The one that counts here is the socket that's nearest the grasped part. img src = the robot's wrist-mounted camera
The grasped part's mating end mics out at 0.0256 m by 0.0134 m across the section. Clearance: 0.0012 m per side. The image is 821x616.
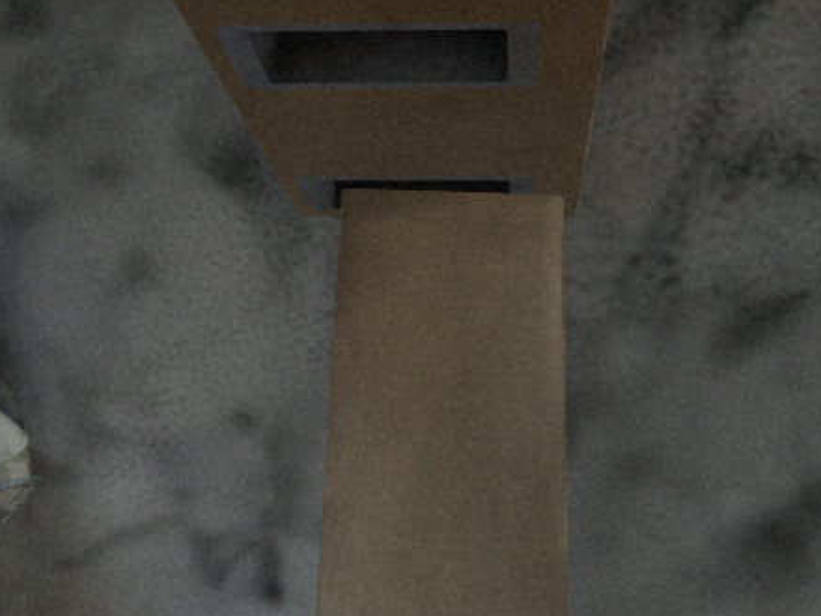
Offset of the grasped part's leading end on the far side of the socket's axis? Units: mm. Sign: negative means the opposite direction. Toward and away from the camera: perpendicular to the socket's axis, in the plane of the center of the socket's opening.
15.3
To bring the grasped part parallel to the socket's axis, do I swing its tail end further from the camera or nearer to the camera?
further
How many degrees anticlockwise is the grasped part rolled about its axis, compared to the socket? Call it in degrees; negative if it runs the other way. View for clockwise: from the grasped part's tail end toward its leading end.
-4
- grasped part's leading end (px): (450, 212)
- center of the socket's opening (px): (382, 57)
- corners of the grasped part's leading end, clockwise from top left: (341, 186), (563, 193), (551, 237), (345, 230)
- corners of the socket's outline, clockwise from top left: (245, 31), (507, 29), (508, 82), (270, 83)
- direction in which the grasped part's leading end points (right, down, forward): [0.04, -0.91, 0.42]
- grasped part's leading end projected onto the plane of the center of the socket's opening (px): (451, 104)
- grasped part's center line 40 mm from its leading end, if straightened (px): (445, 559)
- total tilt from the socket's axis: 8 deg
